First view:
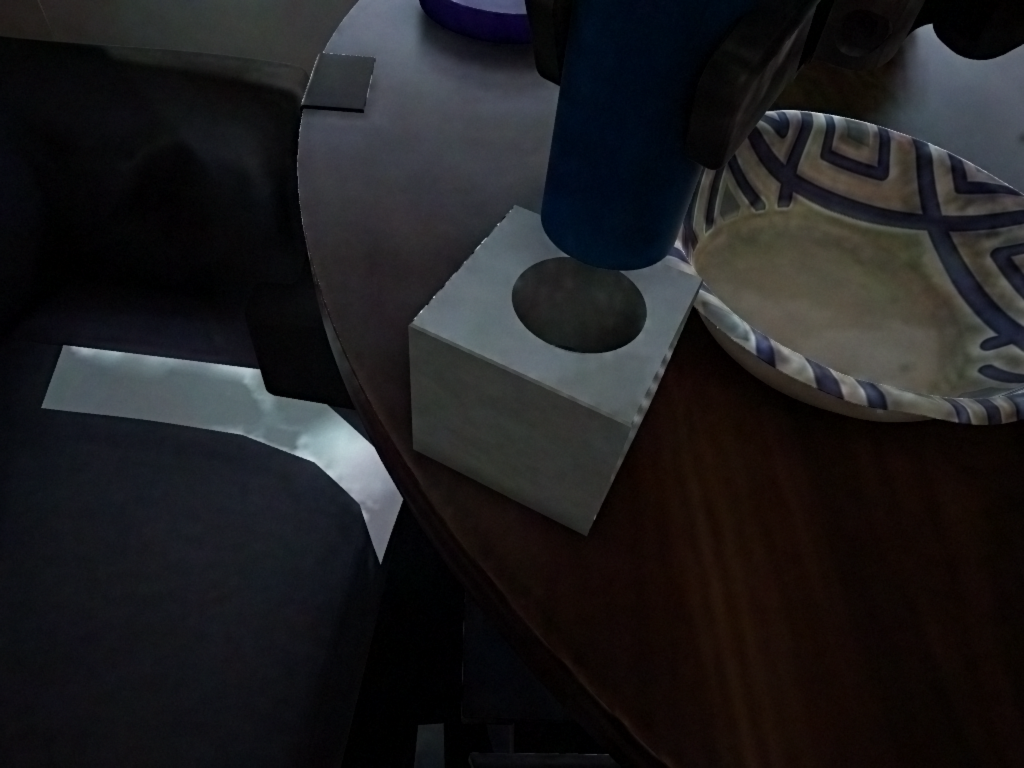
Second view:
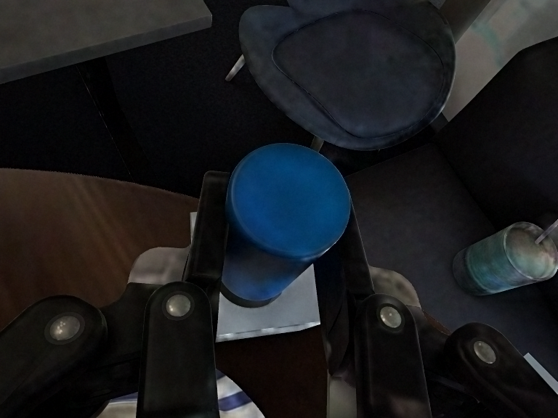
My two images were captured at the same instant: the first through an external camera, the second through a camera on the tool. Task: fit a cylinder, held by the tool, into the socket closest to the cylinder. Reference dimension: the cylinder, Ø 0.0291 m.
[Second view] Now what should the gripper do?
Move the cylinder 1.3 mm right and 2.1 mm up in the image. Then push it straight in.

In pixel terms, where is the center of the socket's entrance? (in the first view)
(579, 302)

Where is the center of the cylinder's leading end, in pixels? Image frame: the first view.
(607, 226)

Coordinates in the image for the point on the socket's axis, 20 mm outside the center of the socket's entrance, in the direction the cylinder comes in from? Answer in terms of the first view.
(595, 234)

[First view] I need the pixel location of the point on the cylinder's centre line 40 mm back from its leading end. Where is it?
(657, 32)

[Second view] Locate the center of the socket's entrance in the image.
(251, 268)

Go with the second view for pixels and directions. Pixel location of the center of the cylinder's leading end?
(255, 261)

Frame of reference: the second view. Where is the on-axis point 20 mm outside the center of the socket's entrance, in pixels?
(258, 257)

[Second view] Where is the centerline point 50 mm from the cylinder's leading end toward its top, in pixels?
(282, 211)

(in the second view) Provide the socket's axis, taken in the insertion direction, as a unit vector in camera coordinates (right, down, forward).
[-0.20, 0.36, 0.91]

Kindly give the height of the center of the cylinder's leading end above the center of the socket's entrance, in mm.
21.7 mm

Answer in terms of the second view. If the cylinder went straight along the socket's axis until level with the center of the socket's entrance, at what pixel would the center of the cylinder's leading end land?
(248, 273)

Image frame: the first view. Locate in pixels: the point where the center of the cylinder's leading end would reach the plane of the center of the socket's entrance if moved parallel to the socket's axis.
(588, 299)

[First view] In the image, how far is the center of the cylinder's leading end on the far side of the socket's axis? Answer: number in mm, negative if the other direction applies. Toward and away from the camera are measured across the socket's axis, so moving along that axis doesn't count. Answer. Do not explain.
1.5
